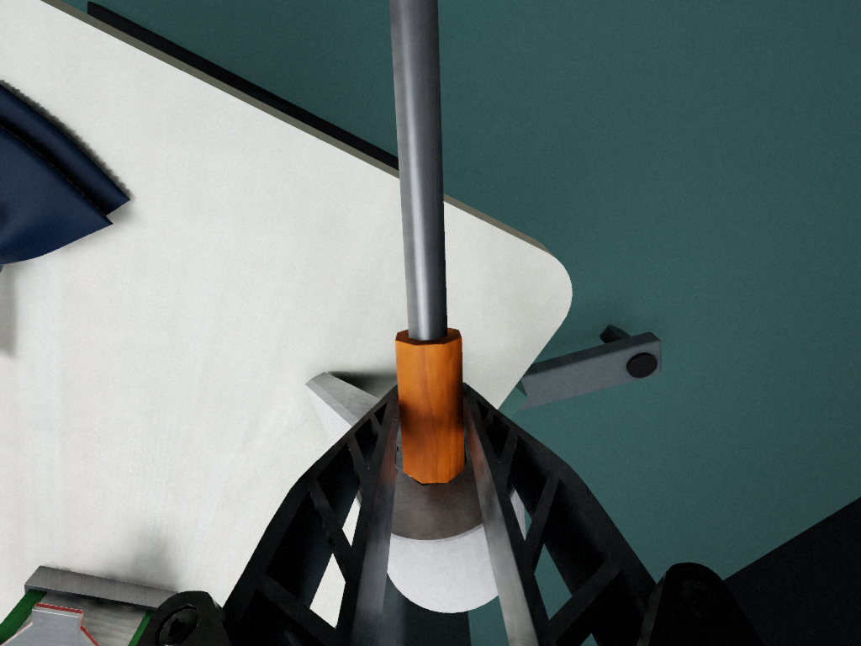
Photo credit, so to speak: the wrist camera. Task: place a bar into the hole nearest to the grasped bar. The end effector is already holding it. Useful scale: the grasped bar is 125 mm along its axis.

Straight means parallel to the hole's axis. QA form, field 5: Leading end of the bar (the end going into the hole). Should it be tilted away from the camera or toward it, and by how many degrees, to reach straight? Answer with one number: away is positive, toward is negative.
14.0°
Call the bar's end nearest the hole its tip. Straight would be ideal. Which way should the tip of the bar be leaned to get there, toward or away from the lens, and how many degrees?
Away from the lens, 14.0°
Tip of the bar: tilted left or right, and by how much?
Left by 9.7°
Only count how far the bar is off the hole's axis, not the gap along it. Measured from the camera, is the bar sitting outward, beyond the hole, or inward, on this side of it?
Inward
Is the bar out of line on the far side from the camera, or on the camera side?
On the camera side, 6.5 mm.
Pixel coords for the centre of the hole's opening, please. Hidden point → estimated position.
(434, 456)
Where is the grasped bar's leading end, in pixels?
(433, 463)
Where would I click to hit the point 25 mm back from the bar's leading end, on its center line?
(430, 383)
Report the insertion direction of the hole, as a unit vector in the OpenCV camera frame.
[0.17, 0.85, 0.49]
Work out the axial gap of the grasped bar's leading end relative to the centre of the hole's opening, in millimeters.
4.6
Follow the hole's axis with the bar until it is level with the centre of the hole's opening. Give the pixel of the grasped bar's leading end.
(436, 474)
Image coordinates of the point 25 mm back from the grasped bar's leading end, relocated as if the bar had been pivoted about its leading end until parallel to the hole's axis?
(417, 398)
